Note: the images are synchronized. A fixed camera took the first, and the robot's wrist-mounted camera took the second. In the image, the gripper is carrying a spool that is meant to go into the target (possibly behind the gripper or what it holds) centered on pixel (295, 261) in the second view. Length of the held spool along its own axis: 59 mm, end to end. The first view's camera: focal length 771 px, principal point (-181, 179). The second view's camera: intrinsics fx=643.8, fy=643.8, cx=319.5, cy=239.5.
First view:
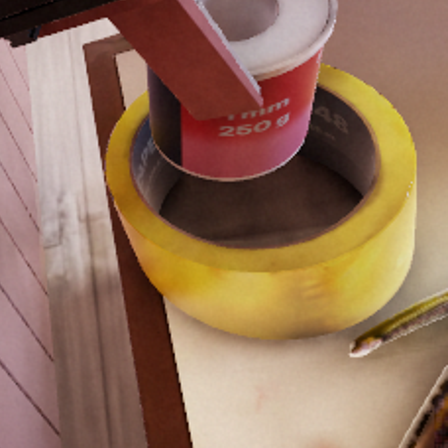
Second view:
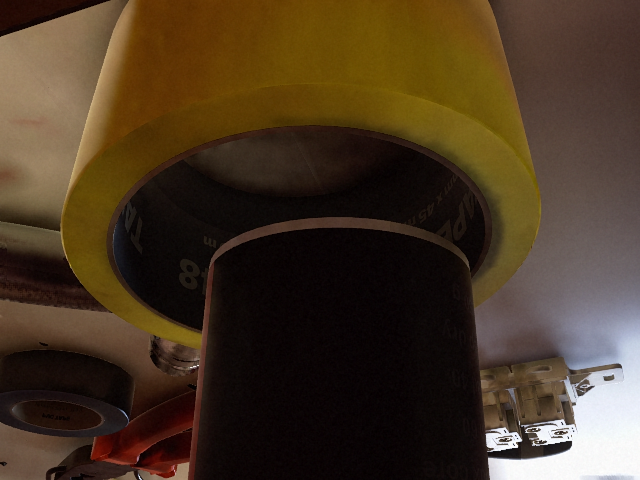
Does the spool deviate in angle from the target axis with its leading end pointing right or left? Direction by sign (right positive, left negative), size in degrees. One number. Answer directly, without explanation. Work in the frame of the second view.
1.1
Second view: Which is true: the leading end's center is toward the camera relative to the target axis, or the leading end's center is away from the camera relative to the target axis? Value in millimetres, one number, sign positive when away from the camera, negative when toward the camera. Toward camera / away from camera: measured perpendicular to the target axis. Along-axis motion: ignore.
-5.8
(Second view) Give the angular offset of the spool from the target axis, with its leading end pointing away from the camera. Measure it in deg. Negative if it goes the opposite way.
-9.2
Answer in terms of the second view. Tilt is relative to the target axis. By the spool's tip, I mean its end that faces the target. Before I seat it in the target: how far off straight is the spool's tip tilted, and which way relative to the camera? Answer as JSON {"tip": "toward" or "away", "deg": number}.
{"tip": "toward", "deg": 9.2}
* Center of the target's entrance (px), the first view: (243, 154)
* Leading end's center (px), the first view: (226, 122)
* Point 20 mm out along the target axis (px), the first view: (235, 120)
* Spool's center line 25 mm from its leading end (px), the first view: (228, 79)
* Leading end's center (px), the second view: (338, 276)
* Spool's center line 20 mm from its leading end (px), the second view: (338, 375)
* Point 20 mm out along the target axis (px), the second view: (293, 346)
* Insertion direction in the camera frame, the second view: [0.00, -0.82, 0.57]
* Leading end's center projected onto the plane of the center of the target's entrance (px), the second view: (337, 246)
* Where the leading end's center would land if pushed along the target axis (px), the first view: (228, 135)
